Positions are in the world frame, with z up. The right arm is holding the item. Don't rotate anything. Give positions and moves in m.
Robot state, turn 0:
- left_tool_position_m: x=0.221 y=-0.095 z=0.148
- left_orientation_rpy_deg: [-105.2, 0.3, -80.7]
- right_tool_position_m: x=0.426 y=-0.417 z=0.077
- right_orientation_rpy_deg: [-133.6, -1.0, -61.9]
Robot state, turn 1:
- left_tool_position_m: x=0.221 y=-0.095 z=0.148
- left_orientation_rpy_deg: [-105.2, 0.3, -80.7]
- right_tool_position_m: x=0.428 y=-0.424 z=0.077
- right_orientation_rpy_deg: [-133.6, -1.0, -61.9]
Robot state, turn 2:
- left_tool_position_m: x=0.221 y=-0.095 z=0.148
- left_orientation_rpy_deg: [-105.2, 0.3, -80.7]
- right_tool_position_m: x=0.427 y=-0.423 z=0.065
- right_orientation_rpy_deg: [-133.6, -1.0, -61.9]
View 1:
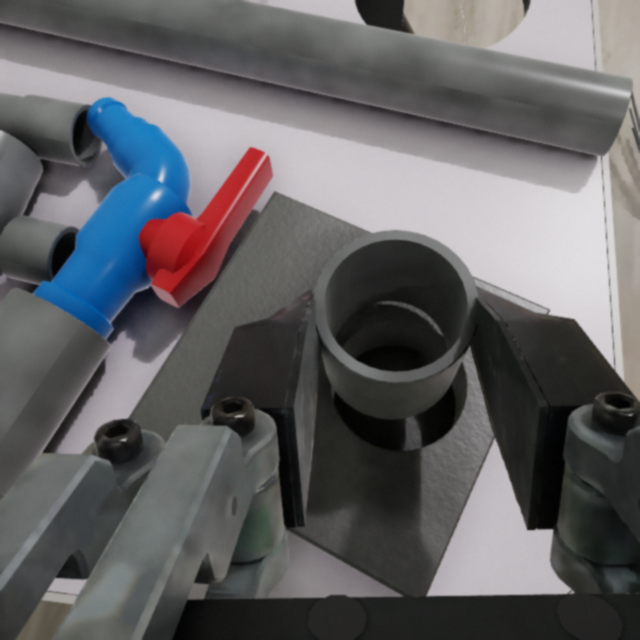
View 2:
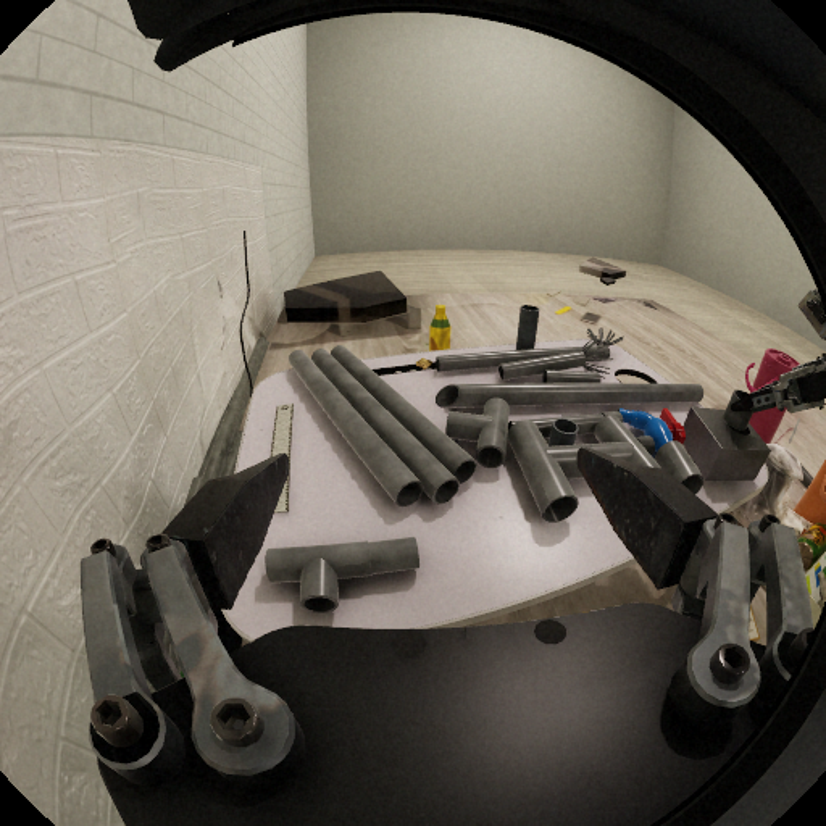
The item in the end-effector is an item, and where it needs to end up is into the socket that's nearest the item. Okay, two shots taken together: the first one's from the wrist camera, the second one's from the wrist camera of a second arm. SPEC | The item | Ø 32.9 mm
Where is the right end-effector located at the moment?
x=0.427 y=-0.423 z=0.065
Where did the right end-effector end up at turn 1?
x=0.428 y=-0.424 z=0.077
